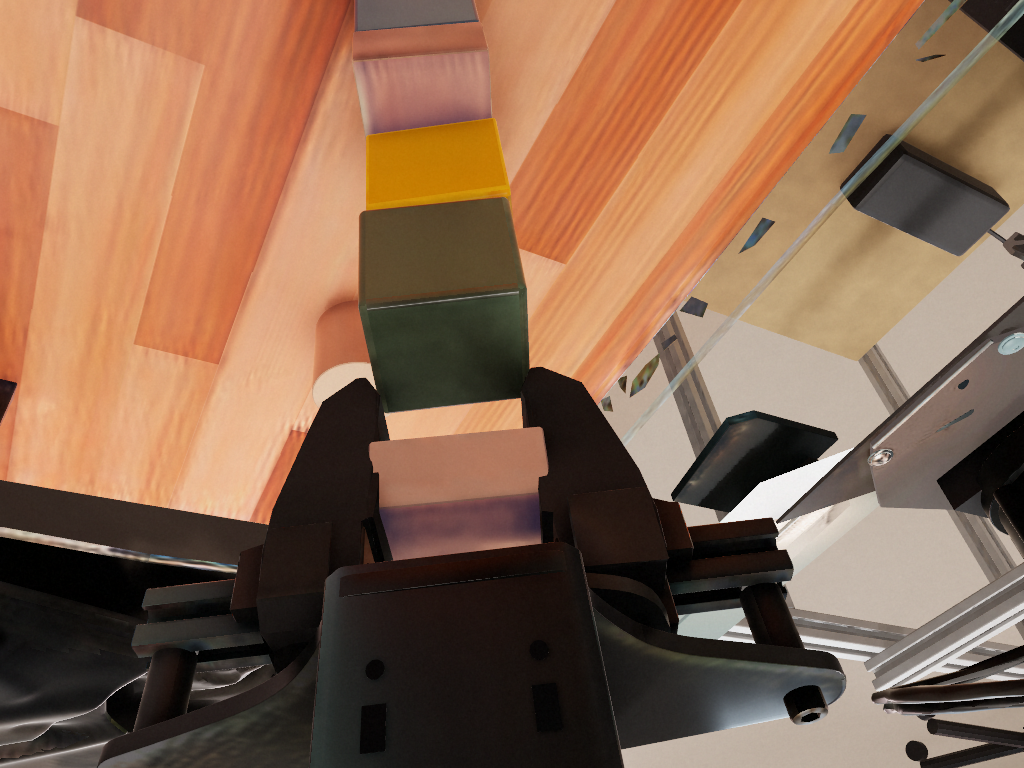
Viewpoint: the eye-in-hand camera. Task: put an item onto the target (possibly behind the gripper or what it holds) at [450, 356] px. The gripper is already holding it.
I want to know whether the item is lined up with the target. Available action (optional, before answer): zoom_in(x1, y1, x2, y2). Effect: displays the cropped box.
zoom_in(300, 130, 680, 510)
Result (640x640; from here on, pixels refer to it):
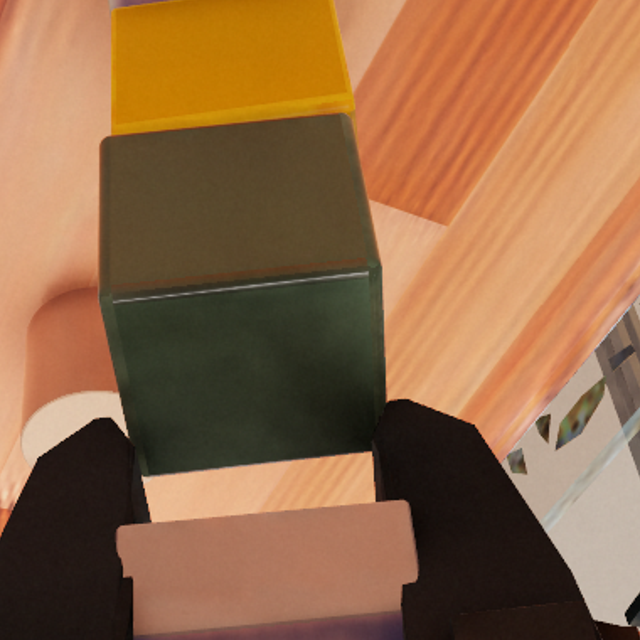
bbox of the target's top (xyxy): [94, 265, 389, 484]
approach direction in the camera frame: [-0.13, -0.72, 0.68]
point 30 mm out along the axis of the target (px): [277, 598]
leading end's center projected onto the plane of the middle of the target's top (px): [258, 467]
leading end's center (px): [271, 595]
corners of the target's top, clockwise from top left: [94, 296], [385, 265], [389, 455], [137, 484]
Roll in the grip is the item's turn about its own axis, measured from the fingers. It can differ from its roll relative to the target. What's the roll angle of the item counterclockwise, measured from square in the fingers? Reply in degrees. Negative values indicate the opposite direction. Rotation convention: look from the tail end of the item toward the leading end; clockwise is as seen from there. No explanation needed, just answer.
-1
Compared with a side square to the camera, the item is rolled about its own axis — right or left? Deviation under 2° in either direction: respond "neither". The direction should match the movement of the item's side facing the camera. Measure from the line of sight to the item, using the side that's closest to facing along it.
neither
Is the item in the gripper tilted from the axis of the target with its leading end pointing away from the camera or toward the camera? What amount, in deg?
away, 1°
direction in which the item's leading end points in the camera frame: [-0.10, -0.71, 0.69]
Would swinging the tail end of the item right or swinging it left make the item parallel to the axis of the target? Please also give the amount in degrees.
right, 1°
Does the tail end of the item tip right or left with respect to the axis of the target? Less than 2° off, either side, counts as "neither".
neither
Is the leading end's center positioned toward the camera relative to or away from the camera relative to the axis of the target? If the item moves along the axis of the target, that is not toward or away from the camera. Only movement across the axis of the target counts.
away
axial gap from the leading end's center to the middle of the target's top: 18.8 mm
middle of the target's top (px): [253, 381]
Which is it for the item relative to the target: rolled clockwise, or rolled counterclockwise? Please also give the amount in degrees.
clockwise, 1°
